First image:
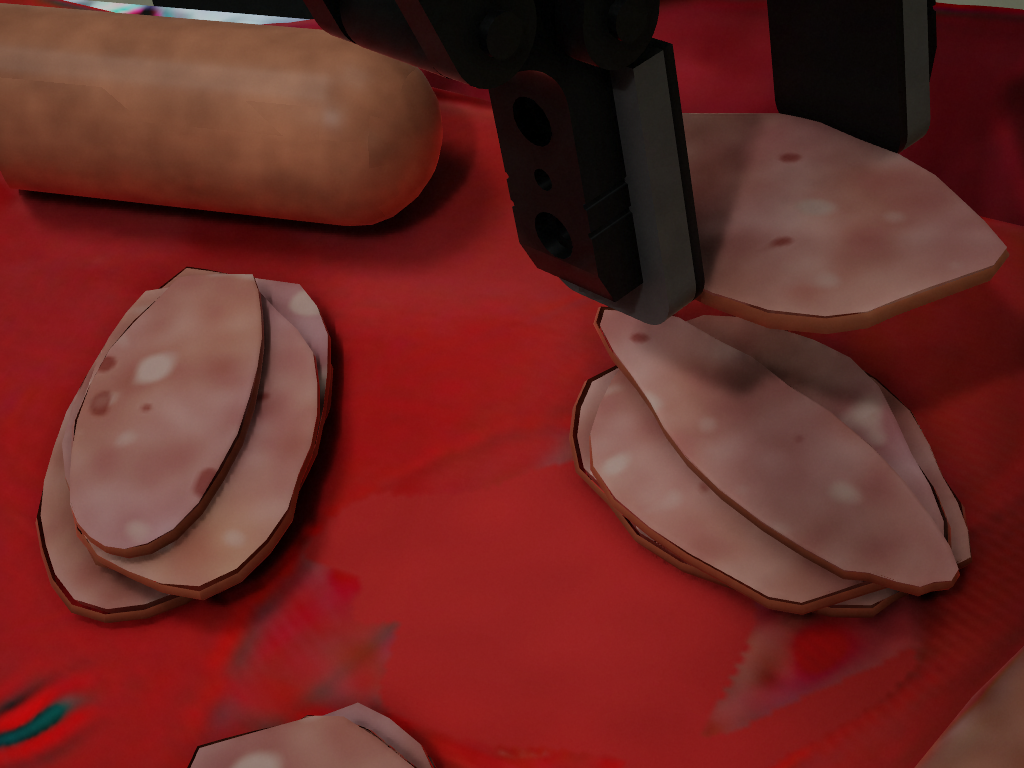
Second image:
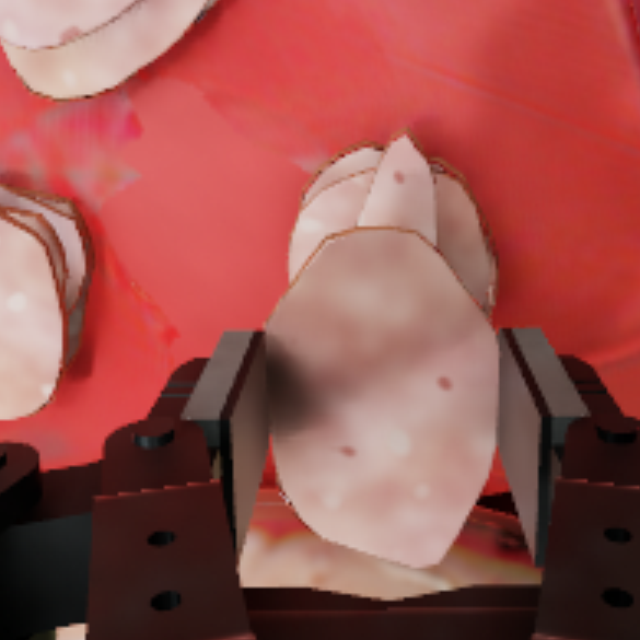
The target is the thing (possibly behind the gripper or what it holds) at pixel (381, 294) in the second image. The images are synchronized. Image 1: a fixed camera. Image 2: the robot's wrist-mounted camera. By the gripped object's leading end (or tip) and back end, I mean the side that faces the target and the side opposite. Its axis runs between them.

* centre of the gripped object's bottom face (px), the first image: (764, 221)
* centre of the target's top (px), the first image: (757, 435)
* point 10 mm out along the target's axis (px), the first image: (754, 390)
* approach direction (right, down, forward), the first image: [0.12, 0.66, 0.74]
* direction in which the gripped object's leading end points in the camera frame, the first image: [0.13, 0.78, 0.61]
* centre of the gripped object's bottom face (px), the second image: (380, 400)
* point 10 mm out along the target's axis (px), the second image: (376, 317)
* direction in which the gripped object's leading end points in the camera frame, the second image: [-0.01, -0.27, 0.96]
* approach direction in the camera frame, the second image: [0.11, -0.39, 0.92]
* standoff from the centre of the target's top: 40 mm
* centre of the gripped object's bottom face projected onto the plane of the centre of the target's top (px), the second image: (400, 293)
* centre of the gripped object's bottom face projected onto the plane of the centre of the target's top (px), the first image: (771, 417)
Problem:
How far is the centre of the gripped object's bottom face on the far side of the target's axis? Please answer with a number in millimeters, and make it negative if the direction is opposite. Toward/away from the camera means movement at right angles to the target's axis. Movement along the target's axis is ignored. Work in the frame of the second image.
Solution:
-1
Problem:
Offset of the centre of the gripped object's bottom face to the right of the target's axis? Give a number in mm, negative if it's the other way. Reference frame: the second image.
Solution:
4
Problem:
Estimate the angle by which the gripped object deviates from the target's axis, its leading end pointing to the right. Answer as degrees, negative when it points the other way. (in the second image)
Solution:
-5
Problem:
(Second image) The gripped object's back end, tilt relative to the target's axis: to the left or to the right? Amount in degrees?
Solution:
right, 5°
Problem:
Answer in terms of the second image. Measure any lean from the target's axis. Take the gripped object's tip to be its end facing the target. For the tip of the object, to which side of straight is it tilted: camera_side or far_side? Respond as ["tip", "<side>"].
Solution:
["tip", "far_side"]
